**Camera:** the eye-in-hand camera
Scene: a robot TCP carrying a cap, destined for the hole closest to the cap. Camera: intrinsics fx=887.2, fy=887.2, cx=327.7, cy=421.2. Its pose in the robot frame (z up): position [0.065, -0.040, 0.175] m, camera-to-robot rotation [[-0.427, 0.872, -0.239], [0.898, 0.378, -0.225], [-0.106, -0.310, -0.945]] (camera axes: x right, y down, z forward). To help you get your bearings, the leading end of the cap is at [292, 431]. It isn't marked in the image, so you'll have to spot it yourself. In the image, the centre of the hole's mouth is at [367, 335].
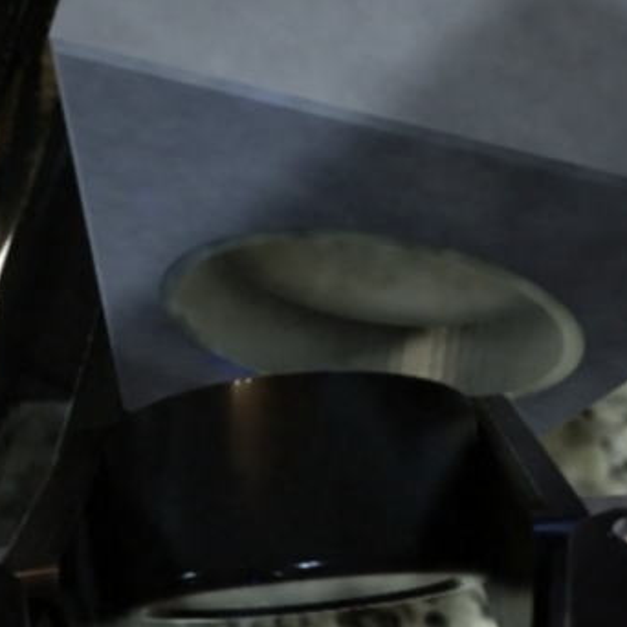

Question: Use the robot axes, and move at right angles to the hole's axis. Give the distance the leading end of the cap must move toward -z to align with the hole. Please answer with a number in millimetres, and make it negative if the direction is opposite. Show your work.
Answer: Move to the right ≈ 7.5 mm, along [-0.28, 0.95, -0.16]
Move away from the viewer ≈ -0.7 mm, along [0.05, -0.15, -0.99]
z: 7.5 × -0.16 + -0.7 × -0.99 = -0.5 mm
So: 0.5
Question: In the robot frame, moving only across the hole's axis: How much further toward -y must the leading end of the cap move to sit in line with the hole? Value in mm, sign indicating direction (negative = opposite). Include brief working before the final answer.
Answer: Move to the right ≈ 7.5 mm, along [-0.28, 0.95, -0.16]
Move away from the viewer ≈ -0.7 mm, along [0.05, -0.15, -0.99]
y: 7.5 × 0.95 + -0.7 × -0.15 = 7.2 mm
So: -7.2
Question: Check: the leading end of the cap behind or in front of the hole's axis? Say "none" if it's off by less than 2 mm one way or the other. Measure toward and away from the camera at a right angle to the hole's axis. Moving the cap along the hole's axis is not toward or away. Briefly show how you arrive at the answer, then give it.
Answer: Leading end at [292, 431], hole at [367, 335]
Gap along the axis ≈ 14.4 mm
Pushed straight in, it lands at [311, 327]
Its miss has a component of 2.1 px away from the viewer
Scale that way ≈ 2.97 px/mm
Offset = 2.1 / 2.97 = 0.7 mm
So: none
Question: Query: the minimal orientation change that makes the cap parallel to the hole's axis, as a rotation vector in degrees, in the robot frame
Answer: [1, -2, -14]
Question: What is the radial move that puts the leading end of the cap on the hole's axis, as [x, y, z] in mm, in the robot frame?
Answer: [-2.1, 7.2, -0.5]
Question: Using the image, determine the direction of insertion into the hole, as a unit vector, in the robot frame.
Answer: [-0.96, -0.28, 0.00]
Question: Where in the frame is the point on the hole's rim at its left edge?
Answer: [178, 303]
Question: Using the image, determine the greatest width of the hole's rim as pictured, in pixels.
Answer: 390 px
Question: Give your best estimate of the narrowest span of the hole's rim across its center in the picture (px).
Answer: 152 px
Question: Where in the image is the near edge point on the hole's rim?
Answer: [390, 243]
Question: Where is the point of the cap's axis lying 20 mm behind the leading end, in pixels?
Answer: [306, 590]
